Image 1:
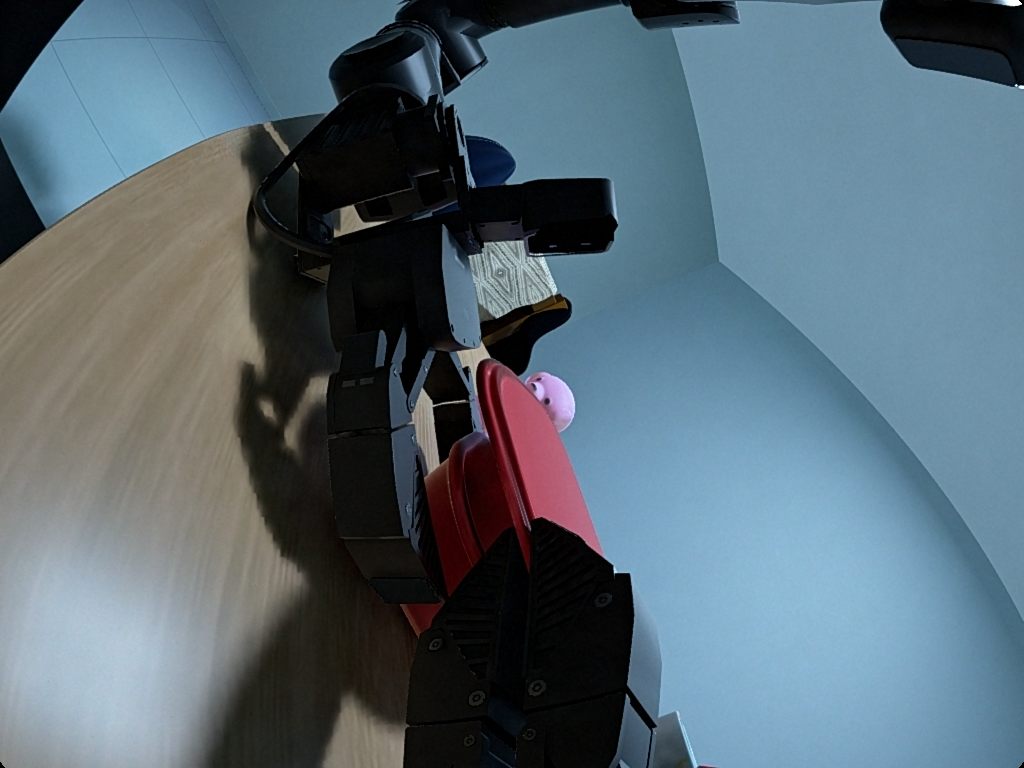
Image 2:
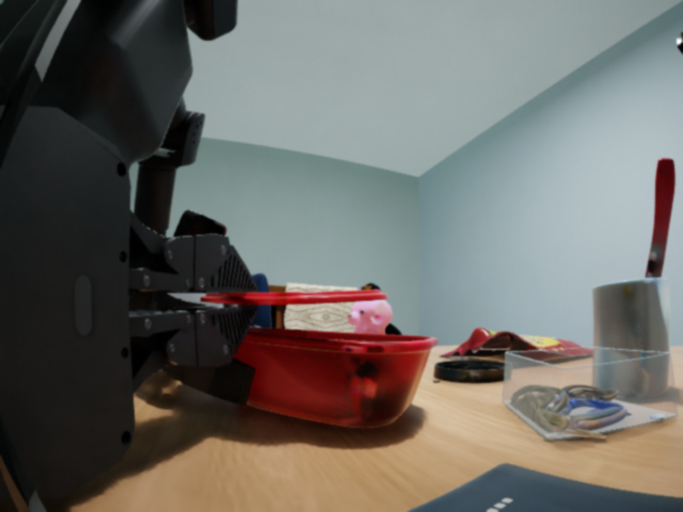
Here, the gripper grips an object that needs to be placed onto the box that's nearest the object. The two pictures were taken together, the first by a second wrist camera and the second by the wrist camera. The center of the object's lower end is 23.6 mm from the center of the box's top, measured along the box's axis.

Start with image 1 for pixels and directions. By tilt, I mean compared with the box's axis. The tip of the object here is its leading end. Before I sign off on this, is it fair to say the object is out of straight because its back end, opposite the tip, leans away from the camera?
No
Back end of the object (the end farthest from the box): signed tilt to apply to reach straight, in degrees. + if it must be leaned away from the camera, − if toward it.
7°
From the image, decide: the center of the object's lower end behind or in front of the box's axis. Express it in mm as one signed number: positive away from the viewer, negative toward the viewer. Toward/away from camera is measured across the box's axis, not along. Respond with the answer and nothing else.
-20
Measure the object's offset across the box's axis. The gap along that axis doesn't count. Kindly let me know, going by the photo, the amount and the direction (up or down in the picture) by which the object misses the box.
Up, 26 mm
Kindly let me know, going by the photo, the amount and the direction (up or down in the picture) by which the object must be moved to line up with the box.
Down, 26 mm
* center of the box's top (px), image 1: (534, 574)
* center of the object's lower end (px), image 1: (553, 512)
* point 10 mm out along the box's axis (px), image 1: (552, 568)
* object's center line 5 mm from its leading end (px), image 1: (563, 509)
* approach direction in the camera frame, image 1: [-0.91, 0.39, 0.11]
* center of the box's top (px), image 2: (326, 334)
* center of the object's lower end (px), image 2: (285, 301)
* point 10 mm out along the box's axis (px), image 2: (326, 321)
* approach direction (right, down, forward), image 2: [-0.04, 0.98, -0.20]
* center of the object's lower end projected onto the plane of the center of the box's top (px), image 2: (284, 331)
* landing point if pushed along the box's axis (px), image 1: (508, 529)
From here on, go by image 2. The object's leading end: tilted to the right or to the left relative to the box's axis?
right
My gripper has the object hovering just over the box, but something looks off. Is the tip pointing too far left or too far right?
Too far right.
